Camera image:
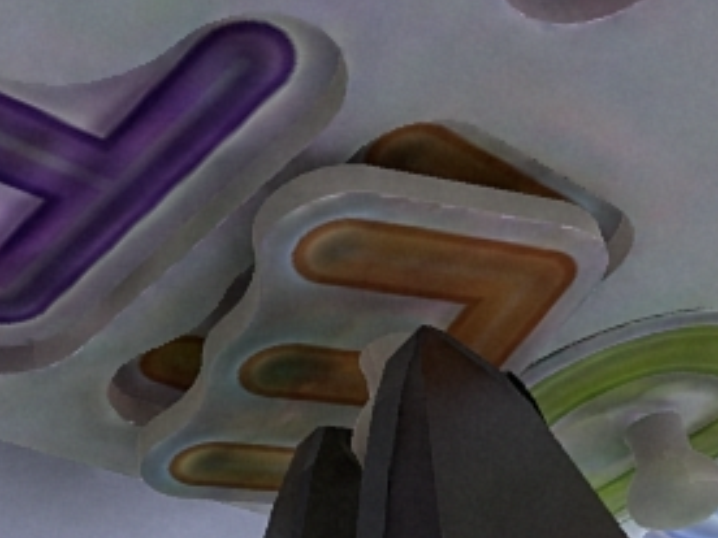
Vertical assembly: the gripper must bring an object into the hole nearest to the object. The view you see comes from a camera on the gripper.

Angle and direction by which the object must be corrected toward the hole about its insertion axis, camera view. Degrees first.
18° clockwise
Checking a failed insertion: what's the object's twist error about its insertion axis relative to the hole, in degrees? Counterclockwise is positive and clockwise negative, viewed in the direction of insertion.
18°
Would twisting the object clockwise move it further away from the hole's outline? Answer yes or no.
No
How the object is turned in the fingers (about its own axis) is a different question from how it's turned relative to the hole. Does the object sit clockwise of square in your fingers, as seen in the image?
No
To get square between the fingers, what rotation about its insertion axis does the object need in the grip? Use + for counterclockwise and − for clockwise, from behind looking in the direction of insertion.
-15°
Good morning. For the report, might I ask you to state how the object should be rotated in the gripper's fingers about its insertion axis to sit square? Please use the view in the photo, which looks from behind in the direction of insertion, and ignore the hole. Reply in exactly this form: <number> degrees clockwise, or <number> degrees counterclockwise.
15 degrees clockwise
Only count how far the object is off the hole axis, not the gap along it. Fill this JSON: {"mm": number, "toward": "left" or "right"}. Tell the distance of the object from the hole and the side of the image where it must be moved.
{"mm": 1.7, "toward": "right"}
